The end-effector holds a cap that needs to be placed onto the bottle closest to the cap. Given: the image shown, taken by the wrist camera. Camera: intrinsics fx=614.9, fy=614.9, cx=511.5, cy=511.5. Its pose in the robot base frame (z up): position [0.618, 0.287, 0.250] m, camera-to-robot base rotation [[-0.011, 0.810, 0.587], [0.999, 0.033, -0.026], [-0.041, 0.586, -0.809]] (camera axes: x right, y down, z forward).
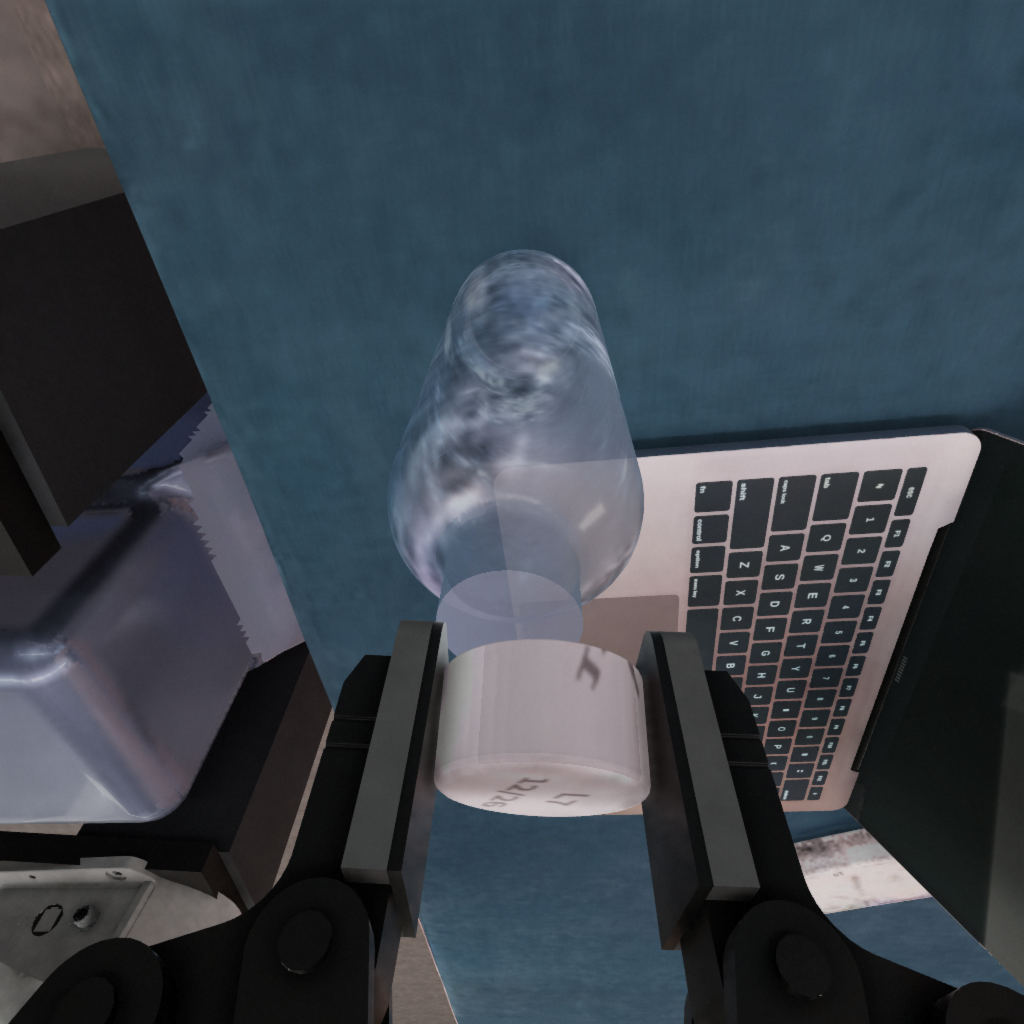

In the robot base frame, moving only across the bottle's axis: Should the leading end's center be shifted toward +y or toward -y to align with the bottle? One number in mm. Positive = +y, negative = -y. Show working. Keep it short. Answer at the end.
Move to the right ≈ -5.9 mm, along [0.00, 1.00, 0.00]
Move further from the camera ≈ -1.4 mm, along [1.00, 0.00, 0.00]
y: -5.9 × 1.0 + -1.4 × 0.0 = -5.9 mm
=> -5.9
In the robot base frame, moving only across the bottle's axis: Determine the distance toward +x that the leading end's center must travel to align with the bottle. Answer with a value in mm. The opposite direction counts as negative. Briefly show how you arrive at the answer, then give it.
Move to the right ≈ -5.9 mm, along [0.00, 1.00, 0.00]
Move further from the camera ≈ -1.4 mm, along [1.00, 0.00, 0.00]
x: -5.9 × 0.0 + -1.4 × 1.0 = -1.4 mm
=> -1.4
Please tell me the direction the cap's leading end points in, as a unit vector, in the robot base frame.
[-0.29, 0.01, -0.96]
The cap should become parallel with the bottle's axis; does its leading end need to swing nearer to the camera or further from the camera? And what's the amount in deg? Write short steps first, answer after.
If it were straight, the cap would be seen about 51° from end-on
It's seen about 68° from end-on
Its back end leans 68 - 51 = 17° further from the camera, so its leading end points nearer to the camera
=> further, 17 deg
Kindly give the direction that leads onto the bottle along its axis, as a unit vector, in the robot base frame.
[0.00, 0.00, -1.00]
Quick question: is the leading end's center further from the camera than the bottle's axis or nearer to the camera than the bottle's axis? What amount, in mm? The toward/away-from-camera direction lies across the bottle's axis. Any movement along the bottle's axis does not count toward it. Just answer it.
further, 1.4 mm
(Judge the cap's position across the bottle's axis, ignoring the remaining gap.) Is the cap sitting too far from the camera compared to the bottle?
Yes
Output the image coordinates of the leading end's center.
(542, 681)
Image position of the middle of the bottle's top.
(509, 625)
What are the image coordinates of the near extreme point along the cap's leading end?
(545, 638)
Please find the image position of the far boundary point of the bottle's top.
(508, 674)
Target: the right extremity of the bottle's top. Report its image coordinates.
(583, 628)
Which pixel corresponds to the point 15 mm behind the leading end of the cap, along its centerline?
(540, 778)
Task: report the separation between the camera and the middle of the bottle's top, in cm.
11.1 cm
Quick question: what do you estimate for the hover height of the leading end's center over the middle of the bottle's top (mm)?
10.9 mm
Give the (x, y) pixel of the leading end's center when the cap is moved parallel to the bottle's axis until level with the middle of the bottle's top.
(542, 632)
